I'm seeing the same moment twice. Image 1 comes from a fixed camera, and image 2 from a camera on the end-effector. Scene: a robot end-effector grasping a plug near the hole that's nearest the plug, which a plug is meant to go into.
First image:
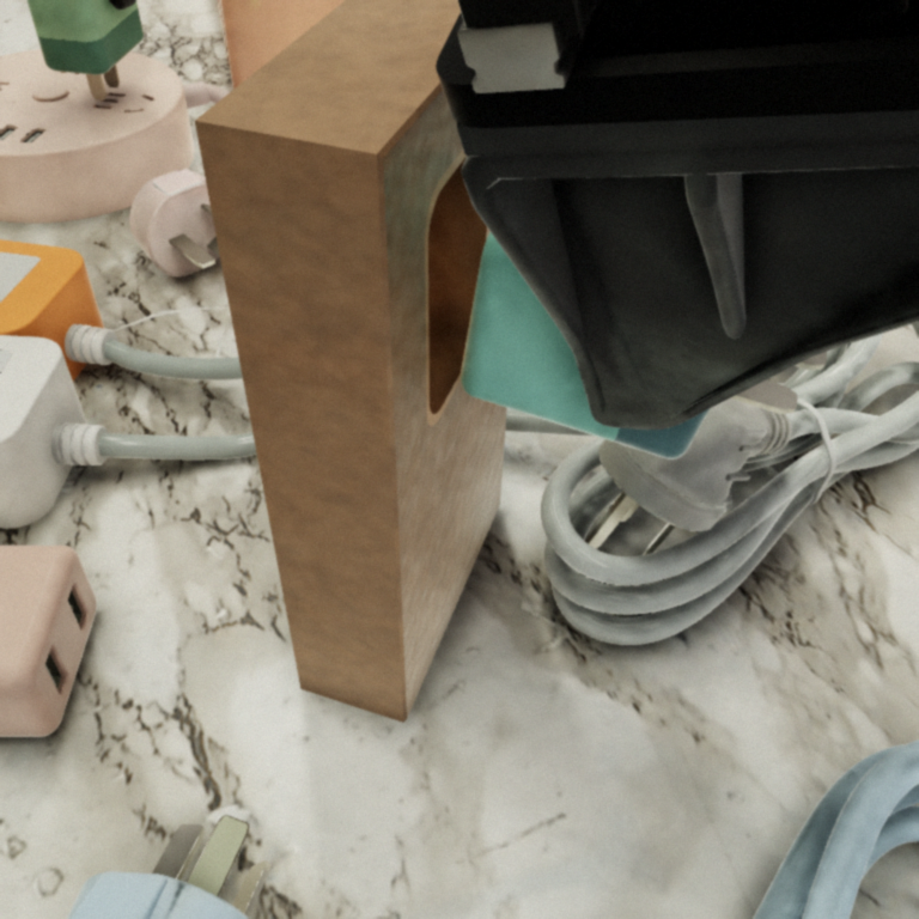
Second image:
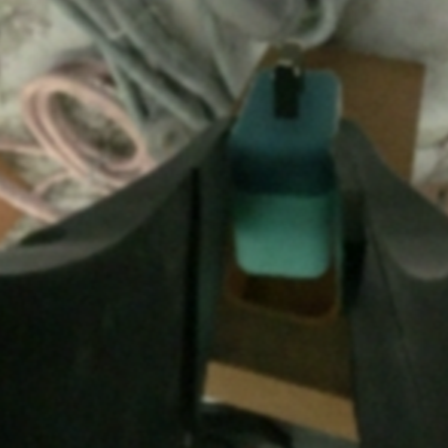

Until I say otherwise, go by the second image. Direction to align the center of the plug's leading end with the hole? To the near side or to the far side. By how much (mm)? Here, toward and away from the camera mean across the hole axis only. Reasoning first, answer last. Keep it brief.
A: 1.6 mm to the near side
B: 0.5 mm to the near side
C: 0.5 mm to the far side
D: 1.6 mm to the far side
The second image: leading end at (290, 224), hole at (297, 236)
The first image: leading end at (485, 282), hole at (459, 280)
Let g be the gap along the axis, d the offset away from the second image's camera, and s the offset to the right in the second image
s ≈ -2.2 mm
In the second image it looks 3.7 mm out along the axis: 0.54 g + 0.84 d + 0.01 s = 3.7
In the first image it looks 4.9 mm out along the axis: 0.96 g + 0.21 d - 0.17 s = 4.9
Solving: g = 4.4 mm, d = 1.6 mm
Answer: A
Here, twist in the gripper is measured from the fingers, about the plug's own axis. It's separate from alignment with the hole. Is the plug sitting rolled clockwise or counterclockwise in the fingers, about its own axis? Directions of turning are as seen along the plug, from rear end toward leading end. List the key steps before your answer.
Across its leading end, its midline runs from (251, 221) to (330, 227)
Square in the fingers, that would run from (250, 224) to (330, 224)
So it's rolled about 5° clockwise
Answer: Clockwise
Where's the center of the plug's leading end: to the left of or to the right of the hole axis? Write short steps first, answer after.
Leading end at (290, 224), hole at (297, 236)
Gap along the axis ≈ 4.4 mm
Pushed straight in, it lands at (290, 232)
Its miss has a component of 6.8 px left
Scale that way ≈ 3.14 px/mm
Offset = 6.8 / 3.14 = 2.2 mm
Answer: Left
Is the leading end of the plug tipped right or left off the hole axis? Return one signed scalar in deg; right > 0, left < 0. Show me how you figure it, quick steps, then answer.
Leading end at (290, 224)
50 mm back along its center line: (289, 90)
If it were straight, that would be at (290, 108)
The difference has a component of 1.9 px left
At about 3.84 px/mm, that's 1.9 / 3.84 = 0.5 mm
Its rear end leans asin(0.5 / 50) = 1° that way, so its leading end points right
Answer: 1
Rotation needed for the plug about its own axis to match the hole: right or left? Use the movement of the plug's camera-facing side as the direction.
Left
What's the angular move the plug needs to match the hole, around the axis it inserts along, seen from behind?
9 degrees clockwise
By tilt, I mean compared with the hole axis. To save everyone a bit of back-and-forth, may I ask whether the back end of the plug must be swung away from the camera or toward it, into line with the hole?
Toward
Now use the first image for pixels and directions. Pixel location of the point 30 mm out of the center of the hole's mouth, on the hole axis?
(618, 314)
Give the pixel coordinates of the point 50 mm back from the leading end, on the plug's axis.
(746, 363)
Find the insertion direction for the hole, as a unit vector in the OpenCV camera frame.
[-0.94, -0.24, 0.22]
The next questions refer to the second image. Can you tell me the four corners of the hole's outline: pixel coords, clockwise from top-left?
(272, 170), (360, 189), (330, 323), (220, 295)
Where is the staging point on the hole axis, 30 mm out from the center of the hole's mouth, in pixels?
(298, 175)
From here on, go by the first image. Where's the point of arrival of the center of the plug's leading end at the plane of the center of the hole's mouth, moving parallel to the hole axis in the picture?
(463, 277)
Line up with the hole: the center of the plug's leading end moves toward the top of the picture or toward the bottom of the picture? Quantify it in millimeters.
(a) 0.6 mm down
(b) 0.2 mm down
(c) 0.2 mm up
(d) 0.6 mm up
a
